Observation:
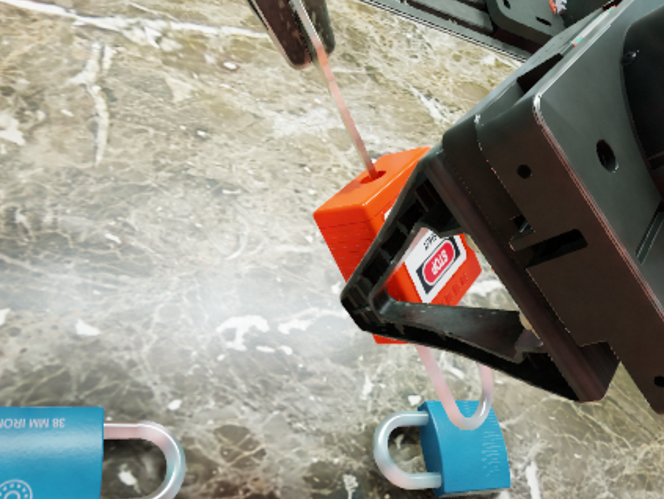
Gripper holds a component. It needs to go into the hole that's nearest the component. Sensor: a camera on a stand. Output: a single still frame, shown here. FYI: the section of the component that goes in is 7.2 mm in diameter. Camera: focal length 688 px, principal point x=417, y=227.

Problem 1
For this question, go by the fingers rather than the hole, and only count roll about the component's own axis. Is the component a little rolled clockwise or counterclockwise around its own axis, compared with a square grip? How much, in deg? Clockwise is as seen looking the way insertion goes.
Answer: Can't tell exactly from this view: somewhere between 7 degrees clockwise and 23 degrees counterclockwise. A closer look or another angle would help.

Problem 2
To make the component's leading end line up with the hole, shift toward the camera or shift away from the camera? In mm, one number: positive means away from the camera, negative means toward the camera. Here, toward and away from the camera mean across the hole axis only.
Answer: 0.3

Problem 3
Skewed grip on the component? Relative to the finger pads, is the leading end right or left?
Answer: Right

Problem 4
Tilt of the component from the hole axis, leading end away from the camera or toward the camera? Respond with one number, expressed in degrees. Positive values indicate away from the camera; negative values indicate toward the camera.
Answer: -2
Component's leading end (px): x=373, y=176
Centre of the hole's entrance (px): x=372, y=177
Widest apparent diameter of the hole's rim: 29 px
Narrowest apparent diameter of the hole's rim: 7 px
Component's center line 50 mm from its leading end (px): x=296, y=10
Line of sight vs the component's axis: 77 degrees
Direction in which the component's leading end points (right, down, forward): [0.39, 0.87, 0.31]

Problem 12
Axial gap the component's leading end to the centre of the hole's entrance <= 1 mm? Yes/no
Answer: Yes
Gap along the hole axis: 0.1 mm
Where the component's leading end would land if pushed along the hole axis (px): x=373, y=177
